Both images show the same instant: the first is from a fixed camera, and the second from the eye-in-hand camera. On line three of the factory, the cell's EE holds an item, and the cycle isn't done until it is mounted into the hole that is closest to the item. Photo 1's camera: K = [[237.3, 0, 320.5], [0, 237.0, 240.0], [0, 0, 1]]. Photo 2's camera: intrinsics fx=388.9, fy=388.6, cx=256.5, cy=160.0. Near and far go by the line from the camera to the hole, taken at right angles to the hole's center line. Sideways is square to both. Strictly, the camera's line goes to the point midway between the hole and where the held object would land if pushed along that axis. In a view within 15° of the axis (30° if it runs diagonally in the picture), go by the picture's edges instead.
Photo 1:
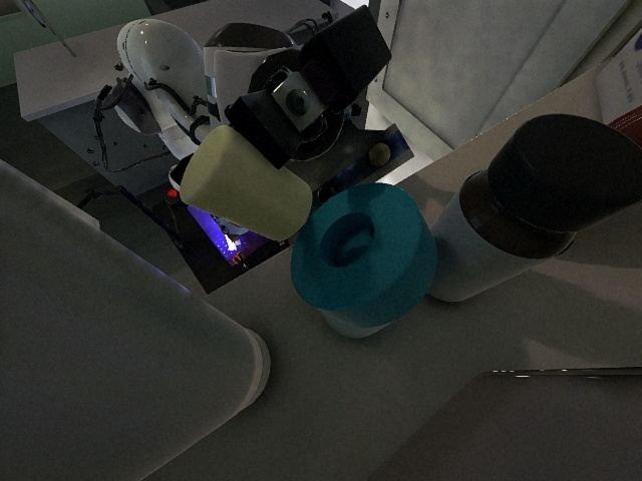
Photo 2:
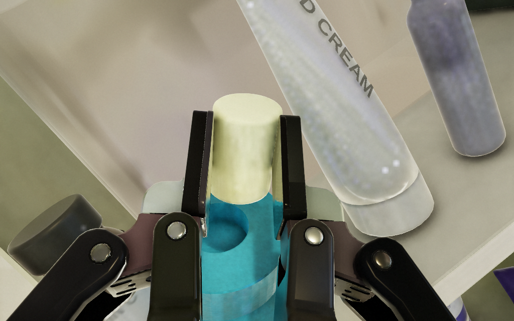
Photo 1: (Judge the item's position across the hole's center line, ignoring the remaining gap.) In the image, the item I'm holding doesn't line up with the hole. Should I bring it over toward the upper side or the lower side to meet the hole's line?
upper
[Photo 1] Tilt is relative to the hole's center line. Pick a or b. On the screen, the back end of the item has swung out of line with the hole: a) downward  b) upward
a
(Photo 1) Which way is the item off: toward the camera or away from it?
Away from the camera, 4.9 mm.
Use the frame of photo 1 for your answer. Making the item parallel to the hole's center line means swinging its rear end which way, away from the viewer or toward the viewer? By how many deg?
8 degrees away
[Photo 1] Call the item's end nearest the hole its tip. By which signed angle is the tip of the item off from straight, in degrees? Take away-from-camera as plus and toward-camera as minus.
+8°
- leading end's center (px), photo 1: (289, 211)
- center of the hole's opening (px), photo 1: (345, 238)
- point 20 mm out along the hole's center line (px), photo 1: (319, 211)
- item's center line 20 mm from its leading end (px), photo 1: (246, 184)
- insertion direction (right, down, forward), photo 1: [0.57, 0.52, 0.64]
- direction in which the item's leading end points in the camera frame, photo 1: [0.60, 0.34, 0.72]
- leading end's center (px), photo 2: (238, 186)
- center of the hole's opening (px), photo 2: (217, 226)
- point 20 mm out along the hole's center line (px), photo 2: (216, 196)
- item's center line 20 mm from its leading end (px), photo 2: (242, 142)
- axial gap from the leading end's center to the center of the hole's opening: 26.8 mm
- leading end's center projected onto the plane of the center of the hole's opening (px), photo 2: (238, 228)
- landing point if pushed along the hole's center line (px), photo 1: (327, 246)
